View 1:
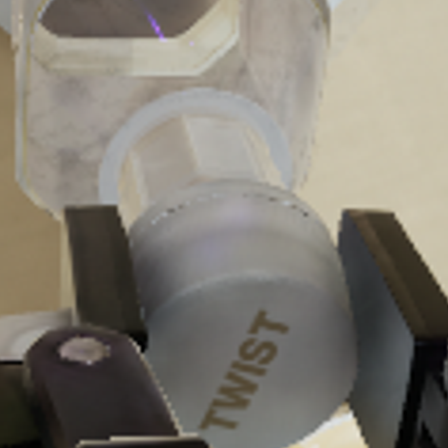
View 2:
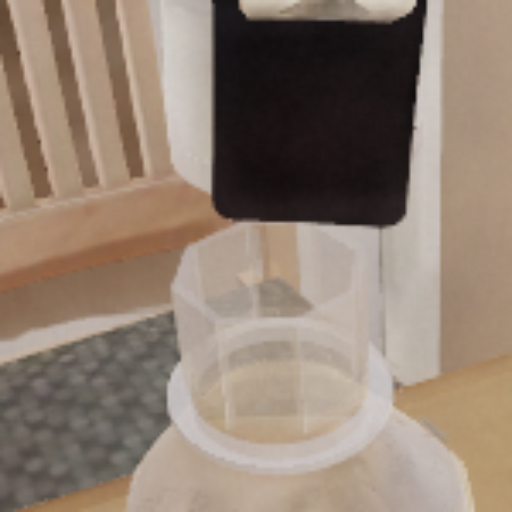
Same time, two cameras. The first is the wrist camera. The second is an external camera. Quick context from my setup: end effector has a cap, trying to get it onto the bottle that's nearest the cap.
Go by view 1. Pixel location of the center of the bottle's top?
(213, 243)

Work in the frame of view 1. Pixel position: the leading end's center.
(223, 280)

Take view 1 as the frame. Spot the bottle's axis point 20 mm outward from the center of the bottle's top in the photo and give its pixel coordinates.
(234, 317)

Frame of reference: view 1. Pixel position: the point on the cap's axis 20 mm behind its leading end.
(244, 368)

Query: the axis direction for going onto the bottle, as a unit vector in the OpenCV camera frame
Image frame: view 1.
[0.01, -0.43, 0.90]

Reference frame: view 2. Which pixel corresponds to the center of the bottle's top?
(269, 268)

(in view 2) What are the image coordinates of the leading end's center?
(295, 141)

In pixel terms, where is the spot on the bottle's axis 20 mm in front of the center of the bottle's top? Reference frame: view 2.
(257, 134)

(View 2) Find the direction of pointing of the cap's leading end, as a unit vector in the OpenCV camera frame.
[0.10, 0.87, 0.49]

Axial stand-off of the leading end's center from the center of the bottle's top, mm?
18 mm

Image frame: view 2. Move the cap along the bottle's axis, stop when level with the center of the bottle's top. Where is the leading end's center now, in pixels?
(303, 259)

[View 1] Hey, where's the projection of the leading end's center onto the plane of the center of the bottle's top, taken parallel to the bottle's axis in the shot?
(205, 216)

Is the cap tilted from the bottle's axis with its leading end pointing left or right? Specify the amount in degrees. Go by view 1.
right, 1°

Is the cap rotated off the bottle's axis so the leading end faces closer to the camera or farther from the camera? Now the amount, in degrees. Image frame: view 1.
0°

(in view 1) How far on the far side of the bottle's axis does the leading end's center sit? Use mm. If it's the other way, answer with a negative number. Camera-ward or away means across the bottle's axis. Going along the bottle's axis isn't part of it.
-5

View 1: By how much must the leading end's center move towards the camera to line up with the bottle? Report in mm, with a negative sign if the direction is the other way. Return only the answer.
-5

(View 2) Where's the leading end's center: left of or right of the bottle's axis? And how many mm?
right, 5 mm

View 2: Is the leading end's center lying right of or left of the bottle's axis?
right

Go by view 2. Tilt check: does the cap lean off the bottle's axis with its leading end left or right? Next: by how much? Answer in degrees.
right, 1°
